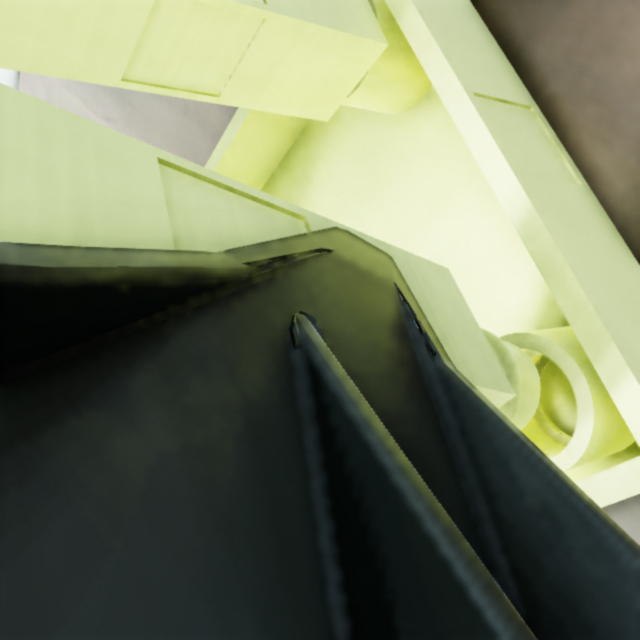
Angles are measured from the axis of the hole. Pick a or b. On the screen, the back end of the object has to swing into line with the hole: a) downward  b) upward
a
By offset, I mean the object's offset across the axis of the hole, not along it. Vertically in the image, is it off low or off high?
High
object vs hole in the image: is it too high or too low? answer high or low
high
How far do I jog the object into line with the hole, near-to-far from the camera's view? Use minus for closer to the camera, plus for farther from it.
-1.3 mm
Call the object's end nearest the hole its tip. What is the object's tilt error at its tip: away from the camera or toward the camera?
The tip is off by 6° away from the camera.
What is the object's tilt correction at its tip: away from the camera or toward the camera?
The tip needs 6° toward the camera.
